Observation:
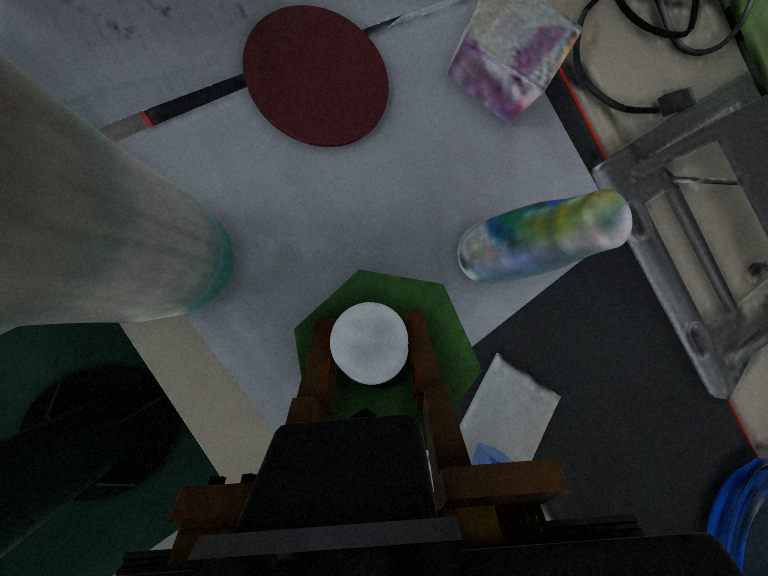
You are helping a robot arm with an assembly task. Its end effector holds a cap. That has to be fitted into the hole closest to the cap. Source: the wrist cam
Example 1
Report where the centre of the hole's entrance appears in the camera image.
(382, 348)

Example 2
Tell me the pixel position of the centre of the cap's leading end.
(372, 346)

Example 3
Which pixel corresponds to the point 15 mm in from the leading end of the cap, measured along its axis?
(368, 338)

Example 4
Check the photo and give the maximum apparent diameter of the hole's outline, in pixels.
77 px

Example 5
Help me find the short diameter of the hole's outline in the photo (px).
75 px

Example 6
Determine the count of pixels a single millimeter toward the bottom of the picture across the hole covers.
2.2

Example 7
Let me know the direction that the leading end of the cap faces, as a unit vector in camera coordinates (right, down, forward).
[0.05, 0.39, 0.92]

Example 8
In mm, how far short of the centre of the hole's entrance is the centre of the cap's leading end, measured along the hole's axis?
Hard to tell when looking along the axis: roughly 0 to 10 mm. A side view would settle it.

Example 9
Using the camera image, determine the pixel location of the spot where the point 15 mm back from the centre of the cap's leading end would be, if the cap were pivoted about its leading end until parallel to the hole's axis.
(367, 336)

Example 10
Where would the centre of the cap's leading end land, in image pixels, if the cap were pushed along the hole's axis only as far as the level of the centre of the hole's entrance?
(373, 350)

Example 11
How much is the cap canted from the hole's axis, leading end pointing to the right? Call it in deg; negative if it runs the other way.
-1

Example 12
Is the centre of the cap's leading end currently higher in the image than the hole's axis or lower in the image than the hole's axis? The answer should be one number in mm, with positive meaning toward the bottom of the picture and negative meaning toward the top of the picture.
1

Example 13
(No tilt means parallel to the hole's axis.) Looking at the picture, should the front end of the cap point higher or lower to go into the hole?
lower

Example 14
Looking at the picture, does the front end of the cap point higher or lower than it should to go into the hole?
higher

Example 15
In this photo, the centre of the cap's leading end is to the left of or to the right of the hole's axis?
Left

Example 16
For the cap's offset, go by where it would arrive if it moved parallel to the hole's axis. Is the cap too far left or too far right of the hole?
left
